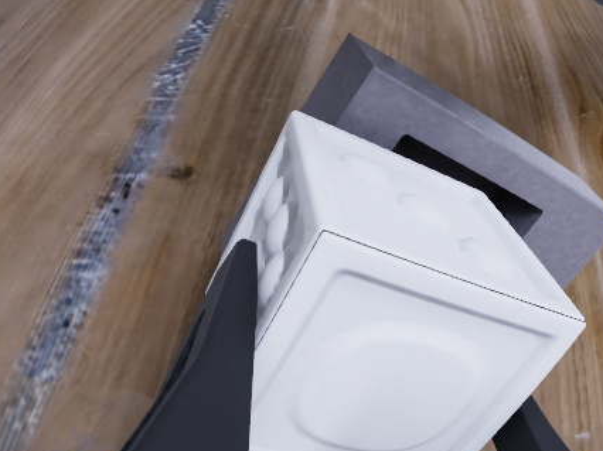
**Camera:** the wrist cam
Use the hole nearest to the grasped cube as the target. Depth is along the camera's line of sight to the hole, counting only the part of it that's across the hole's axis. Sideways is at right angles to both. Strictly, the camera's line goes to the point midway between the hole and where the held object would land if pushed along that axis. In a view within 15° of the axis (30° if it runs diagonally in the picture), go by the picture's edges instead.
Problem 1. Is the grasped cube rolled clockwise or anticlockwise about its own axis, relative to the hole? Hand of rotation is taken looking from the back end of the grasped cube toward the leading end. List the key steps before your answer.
Across its leading end, its midline runs from [244, 207] to [431, 275]
Matched to the hole, that would run from [248, 199] to [426, 281]
So it's rolled about 5° anticlockwise
So: Anticlockwise
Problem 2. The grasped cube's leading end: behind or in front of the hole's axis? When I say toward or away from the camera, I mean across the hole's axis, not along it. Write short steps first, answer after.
Leading end at [343, 244], hole at [423, 250]
Gap along the axis ≈ 9.2 mm
Pushed straight in, it lands at [337, 223]
Its miss has a component of 58.5 px toward the viewer
Scale that way ≈ 2.86 px/mm
Offset = 58.5 / 2.86 = 20.5 mm
So: In front
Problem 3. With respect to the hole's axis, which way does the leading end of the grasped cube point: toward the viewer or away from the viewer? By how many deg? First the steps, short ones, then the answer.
If it were straight, the grasped cube would be seen about 38° from end-on
It's seen about 33° from end-on
Its back end leans 38 - 33 = 5° toward the viewer, so its leading end points away from the viewer
So: Away, 5 degrees
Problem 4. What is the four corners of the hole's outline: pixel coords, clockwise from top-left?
[404, 132], [544, 211], [435, 337], [292, 288]
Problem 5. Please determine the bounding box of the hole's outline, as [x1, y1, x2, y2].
[292, 132, 544, 337]
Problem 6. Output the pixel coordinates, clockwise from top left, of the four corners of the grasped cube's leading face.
[292, 107], [484, 191], [382, 347], [204, 292]
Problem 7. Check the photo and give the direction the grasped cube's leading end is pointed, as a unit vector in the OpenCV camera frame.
[-0.09, -0.40, 0.91]
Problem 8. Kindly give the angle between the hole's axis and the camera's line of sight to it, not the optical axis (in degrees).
42 degrees
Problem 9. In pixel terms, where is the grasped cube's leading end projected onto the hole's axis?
[433, 271]
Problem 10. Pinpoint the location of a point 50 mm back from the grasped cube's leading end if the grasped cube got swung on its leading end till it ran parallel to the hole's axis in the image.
[393, 406]
